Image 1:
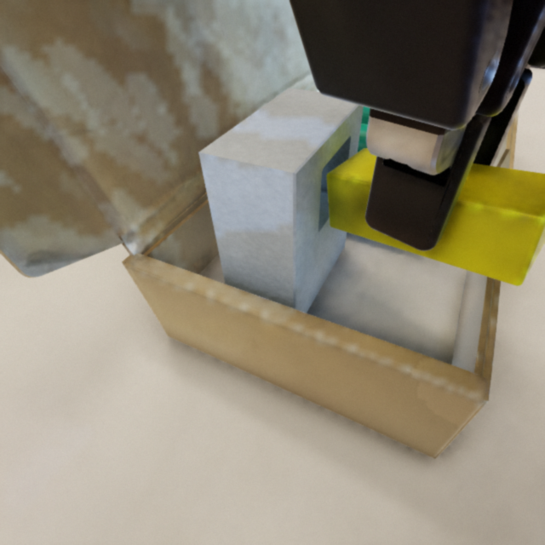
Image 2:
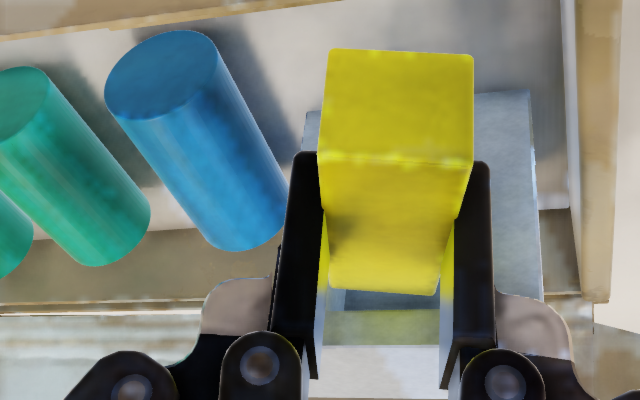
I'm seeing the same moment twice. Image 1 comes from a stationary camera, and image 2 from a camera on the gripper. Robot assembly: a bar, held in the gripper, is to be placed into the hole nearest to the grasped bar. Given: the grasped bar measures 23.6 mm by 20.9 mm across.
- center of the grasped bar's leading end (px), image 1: (346, 187)
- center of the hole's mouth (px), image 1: (334, 184)
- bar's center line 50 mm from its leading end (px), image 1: (501, 222)
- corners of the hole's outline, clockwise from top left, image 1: (351, 134), (344, 195), (318, 233), (322, 169)
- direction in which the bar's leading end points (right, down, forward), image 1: [-0.73, -0.34, 0.60]
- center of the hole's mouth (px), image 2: (387, 260)
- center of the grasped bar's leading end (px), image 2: (384, 250)
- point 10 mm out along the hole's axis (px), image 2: (378, 237)
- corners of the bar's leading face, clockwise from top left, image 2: (336, 205), (437, 212), (434, 297), (328, 289)
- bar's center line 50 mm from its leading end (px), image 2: (394, 136)
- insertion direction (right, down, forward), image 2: [0.27, 0.57, 0.78]
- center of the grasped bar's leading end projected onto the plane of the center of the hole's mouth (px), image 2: (388, 259)
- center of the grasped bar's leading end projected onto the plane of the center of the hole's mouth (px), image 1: (334, 184)

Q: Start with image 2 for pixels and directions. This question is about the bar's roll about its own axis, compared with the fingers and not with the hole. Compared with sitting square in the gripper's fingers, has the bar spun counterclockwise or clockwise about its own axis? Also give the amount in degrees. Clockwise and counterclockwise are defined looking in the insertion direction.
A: 0°

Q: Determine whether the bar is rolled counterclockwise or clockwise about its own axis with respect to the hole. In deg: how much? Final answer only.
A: 0°

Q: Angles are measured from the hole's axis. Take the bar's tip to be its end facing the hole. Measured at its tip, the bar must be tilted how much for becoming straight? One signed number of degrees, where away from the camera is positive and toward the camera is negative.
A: -13°

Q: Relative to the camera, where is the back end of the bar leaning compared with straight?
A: Toward the camera

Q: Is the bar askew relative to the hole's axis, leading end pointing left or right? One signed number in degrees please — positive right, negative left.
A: -10
